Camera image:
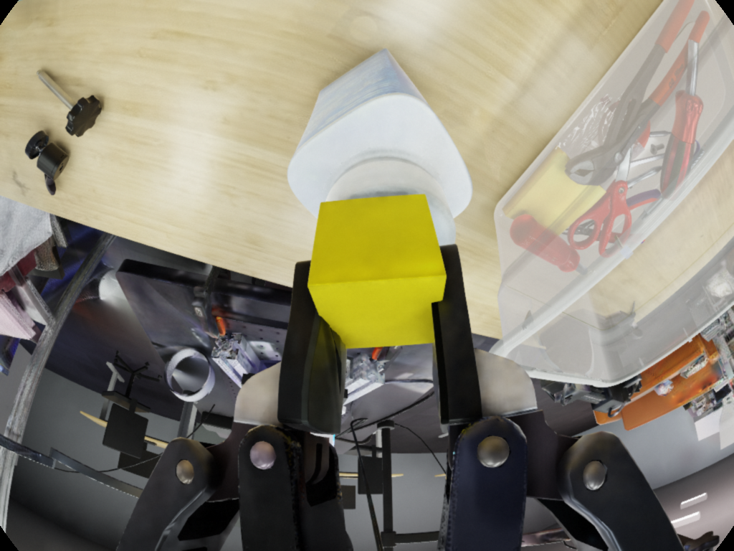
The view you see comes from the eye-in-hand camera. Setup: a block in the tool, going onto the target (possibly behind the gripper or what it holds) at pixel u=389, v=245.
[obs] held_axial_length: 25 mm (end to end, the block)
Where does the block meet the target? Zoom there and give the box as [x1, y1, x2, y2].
[210, 0, 560, 350]
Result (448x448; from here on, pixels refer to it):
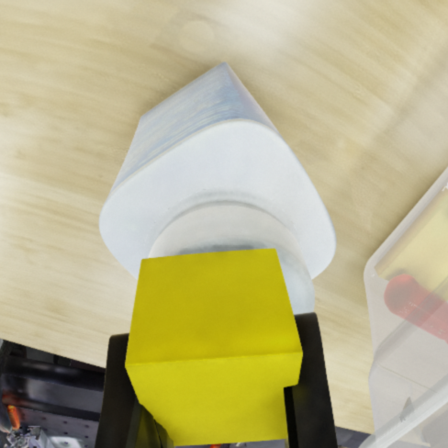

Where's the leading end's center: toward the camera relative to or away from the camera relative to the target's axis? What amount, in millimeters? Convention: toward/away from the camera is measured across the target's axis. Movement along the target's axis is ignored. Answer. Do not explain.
7 mm toward

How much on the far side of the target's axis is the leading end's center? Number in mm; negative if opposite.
-7

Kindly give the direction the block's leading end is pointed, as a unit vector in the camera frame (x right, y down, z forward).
[-0.01, -0.76, 0.65]

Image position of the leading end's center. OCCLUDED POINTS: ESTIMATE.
(213, 302)

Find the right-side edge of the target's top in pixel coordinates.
(316, 308)

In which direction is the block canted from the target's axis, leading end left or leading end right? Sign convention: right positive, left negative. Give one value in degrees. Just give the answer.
0

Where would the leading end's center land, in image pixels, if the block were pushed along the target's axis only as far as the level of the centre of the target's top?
(212, 289)

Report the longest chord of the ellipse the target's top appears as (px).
173

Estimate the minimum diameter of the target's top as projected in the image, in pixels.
128

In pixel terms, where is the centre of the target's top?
(229, 313)

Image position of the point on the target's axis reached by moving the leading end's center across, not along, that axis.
(231, 326)

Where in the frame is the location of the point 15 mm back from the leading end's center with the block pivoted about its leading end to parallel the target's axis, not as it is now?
(216, 358)

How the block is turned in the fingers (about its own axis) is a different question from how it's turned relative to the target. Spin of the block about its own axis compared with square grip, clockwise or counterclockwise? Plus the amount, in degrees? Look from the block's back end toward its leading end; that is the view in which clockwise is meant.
6° clockwise

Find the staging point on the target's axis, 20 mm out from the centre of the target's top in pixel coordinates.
(236, 386)

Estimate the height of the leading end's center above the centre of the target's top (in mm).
4

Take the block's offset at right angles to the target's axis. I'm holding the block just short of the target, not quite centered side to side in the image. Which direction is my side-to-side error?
Leftward.

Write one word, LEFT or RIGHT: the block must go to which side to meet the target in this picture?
RIGHT
